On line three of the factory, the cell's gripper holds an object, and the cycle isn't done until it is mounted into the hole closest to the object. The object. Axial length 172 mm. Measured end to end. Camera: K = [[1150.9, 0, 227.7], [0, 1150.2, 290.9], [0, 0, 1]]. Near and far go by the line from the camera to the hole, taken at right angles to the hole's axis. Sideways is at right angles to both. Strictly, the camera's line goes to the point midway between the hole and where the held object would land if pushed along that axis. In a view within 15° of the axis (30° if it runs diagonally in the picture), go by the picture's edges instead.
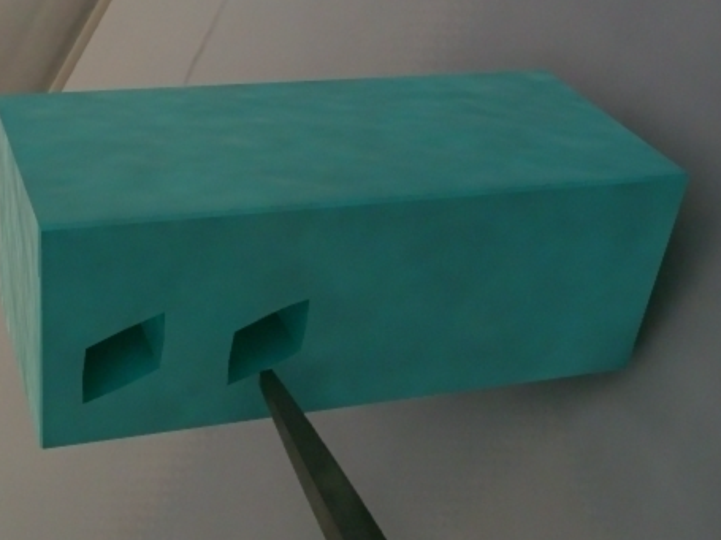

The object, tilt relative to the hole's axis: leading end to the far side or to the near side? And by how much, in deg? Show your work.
If it were straight, the object would be seen about 42° from end-on
It's seen about 47° from end-on
Its rear end leans 47 - 42 = 5° to the far side, so its leading end points to the near side
So: Near side, 5°
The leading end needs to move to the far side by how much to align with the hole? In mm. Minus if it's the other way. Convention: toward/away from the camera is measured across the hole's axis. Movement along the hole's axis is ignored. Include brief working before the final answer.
Leading end at (263, 374), hole at (267, 341)
Gap along the axis ≈ 0.9 mm
Pushed straight in, it lands at (261, 369)
Its miss has a component of 20.9 px to the far side
Scale that way ≈ 6.42 px/mm
Offset = 20.9 / 6.42 = 3.3 mm
So: -3.3
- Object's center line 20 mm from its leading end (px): (330, 497)
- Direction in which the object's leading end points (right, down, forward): [-0.33, -0.59, 0.74]
